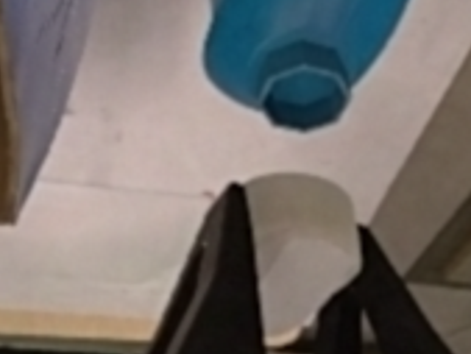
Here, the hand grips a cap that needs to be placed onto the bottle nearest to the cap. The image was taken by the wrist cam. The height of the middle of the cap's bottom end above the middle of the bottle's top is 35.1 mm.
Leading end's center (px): (288, 213)
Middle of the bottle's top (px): (304, 101)
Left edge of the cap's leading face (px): (223, 216)
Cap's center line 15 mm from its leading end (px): (288, 269)
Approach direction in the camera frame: [-0.05, -0.70, 0.71]
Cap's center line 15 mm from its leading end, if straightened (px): (292, 269)
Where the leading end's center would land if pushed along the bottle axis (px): (282, 110)
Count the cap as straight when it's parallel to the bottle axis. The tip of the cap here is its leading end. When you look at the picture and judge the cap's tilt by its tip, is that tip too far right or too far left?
The tip is too far right.
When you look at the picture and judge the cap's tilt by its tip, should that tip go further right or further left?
The tip should go further left.
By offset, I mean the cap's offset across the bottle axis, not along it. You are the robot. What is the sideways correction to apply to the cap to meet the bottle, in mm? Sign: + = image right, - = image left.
+6 mm
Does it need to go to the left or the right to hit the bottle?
right
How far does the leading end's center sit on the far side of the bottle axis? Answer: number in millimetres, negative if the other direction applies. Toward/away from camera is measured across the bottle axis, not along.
3
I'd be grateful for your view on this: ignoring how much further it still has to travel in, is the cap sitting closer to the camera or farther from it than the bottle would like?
farther
